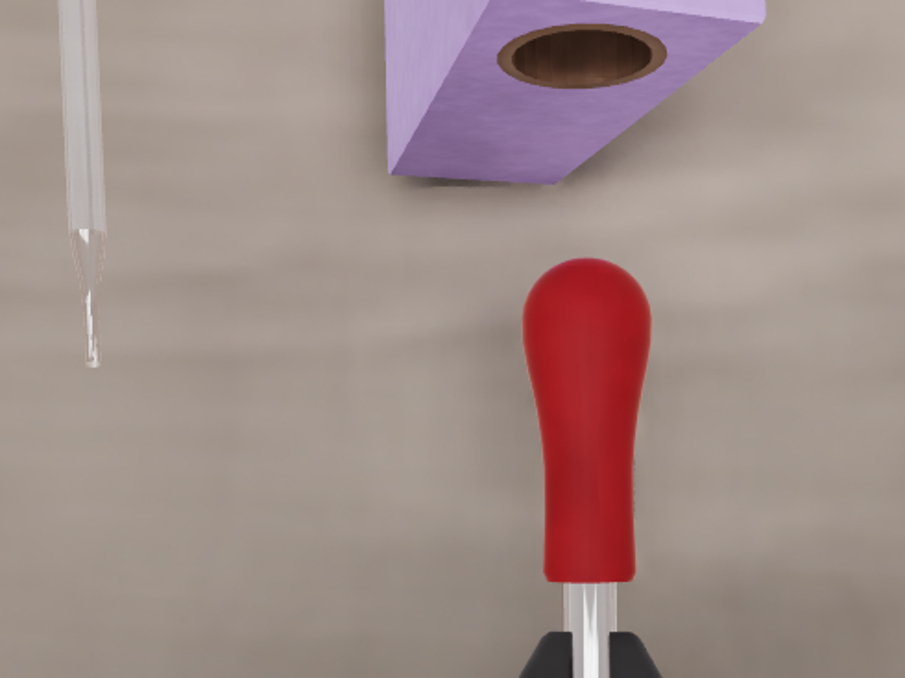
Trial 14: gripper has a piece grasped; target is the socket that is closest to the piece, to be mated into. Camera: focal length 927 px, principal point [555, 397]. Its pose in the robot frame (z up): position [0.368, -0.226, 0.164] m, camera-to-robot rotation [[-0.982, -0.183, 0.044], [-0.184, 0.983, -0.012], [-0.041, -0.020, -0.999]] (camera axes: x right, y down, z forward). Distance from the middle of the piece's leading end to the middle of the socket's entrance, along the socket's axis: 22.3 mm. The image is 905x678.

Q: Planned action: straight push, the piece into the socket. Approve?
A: Not yet. Swing the piece's back end 7° farther from the camera, pivoting on its leading end. Move the piece 4.7 mm closer to the camera. Then guide it straight in.
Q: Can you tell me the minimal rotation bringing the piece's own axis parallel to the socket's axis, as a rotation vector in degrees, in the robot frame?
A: [-7, -1, 0]
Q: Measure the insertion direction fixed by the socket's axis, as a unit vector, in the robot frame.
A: [0.21, -0.98, 0.00]
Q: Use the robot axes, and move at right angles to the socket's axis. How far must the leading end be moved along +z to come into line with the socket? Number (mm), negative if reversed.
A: +4.7
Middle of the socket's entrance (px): [582, 59]
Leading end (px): [585, 260]
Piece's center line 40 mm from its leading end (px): [590, 602]
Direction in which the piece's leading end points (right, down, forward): [-0.01, -0.99, 0.14]
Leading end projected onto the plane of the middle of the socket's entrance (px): [581, 74]
